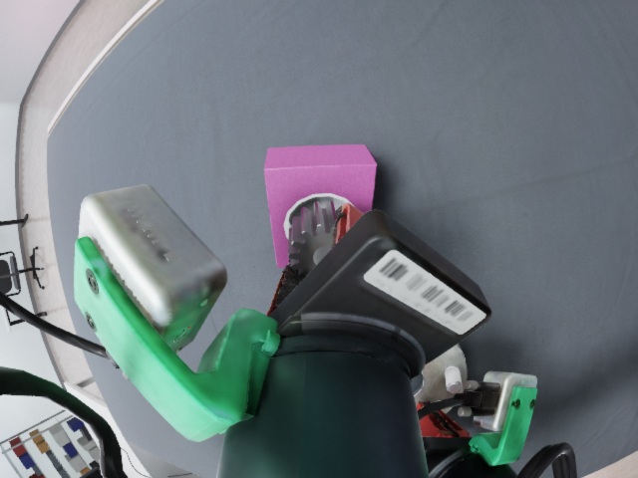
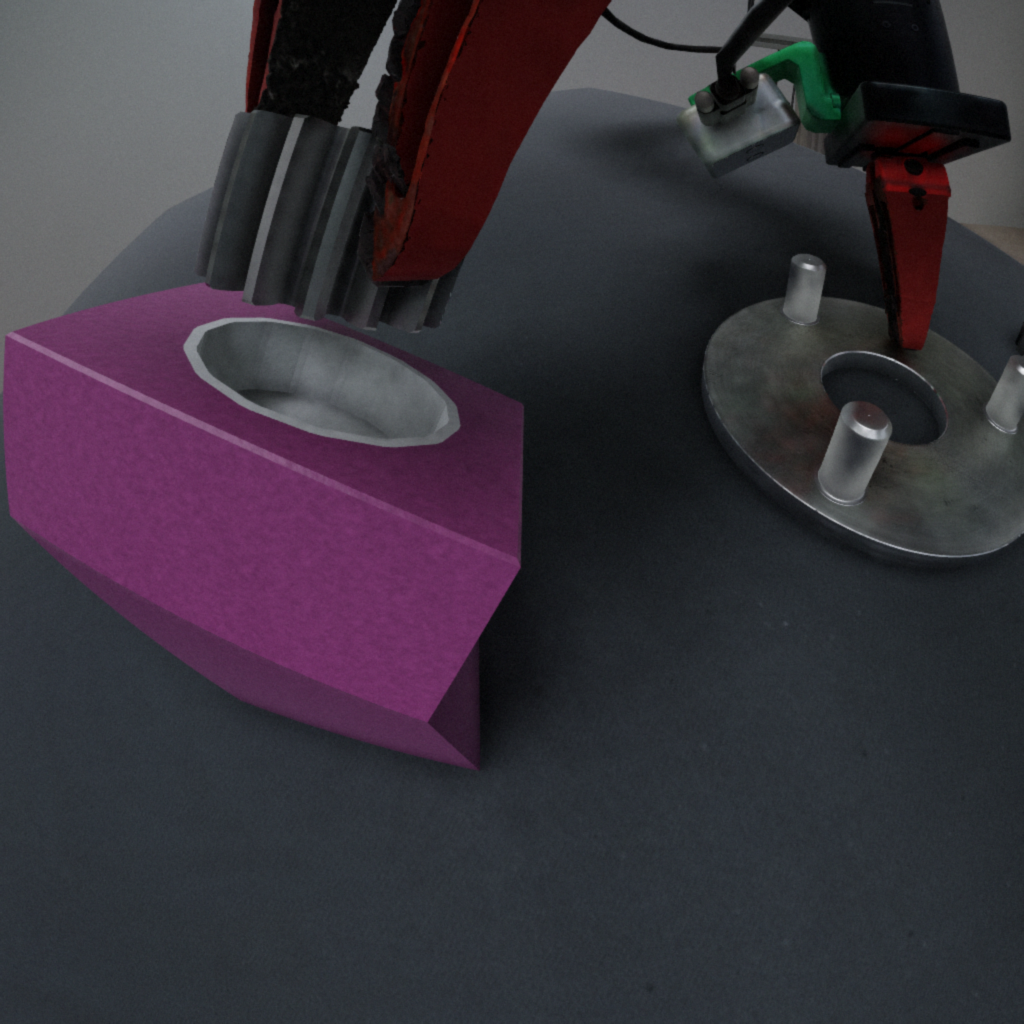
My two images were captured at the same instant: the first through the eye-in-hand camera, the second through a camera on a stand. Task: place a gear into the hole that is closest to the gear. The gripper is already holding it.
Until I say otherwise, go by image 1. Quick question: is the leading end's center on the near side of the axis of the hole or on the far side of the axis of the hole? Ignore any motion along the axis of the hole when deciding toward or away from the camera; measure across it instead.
Near side
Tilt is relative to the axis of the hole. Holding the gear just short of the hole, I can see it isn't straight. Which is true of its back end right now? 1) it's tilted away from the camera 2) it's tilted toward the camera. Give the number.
2
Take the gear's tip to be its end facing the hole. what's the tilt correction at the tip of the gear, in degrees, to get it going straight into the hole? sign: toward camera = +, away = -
+4.4°
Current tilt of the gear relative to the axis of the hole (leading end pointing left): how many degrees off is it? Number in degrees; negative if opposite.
-0.7
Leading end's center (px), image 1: (323,230)
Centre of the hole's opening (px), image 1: (322,226)
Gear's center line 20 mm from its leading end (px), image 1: (326,251)
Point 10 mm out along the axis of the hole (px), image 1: (323,235)
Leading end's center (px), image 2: (319,290)
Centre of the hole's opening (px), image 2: (326,369)
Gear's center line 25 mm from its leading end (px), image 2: (366,145)
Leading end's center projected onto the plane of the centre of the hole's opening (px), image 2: (296,357)
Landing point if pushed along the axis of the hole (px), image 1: (321,218)
